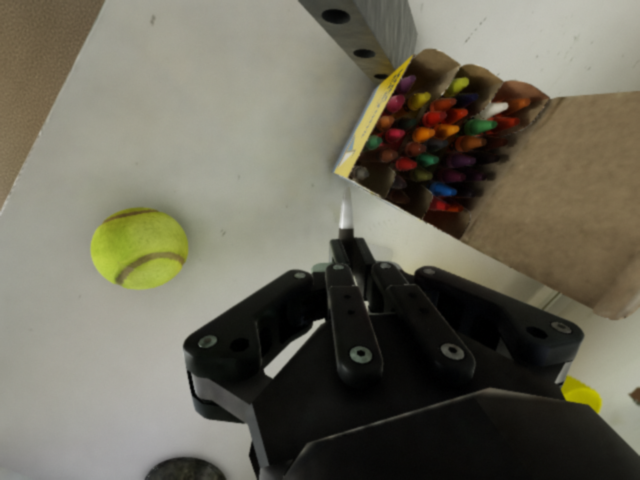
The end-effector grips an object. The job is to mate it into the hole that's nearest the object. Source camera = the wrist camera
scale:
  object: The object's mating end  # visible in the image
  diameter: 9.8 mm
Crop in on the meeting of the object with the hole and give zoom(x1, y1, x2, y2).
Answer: zoom(170, 0, 500, 330)
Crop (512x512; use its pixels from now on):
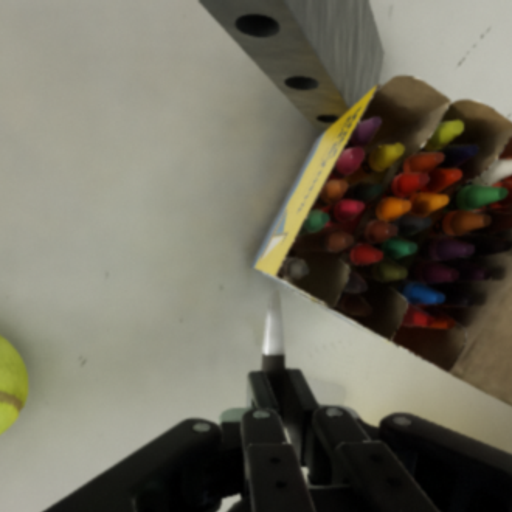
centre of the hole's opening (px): (301, 83)
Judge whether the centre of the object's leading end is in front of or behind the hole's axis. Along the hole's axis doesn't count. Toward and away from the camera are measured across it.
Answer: in front
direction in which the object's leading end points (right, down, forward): [0.00, -0.99, -0.14]
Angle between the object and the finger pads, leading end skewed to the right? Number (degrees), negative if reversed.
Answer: 0
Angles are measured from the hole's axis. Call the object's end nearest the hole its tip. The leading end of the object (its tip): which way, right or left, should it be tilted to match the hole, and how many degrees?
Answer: Right, 7°
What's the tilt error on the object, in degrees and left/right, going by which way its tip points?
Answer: 7° left
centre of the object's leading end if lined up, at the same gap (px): (275, 289)
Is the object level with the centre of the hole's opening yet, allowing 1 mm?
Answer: no
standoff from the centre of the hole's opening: 72.5 mm
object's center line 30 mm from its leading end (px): (273, 367)
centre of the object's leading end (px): (274, 290)
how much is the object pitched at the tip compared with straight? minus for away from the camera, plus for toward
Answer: -7°
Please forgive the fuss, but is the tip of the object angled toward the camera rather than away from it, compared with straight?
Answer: No
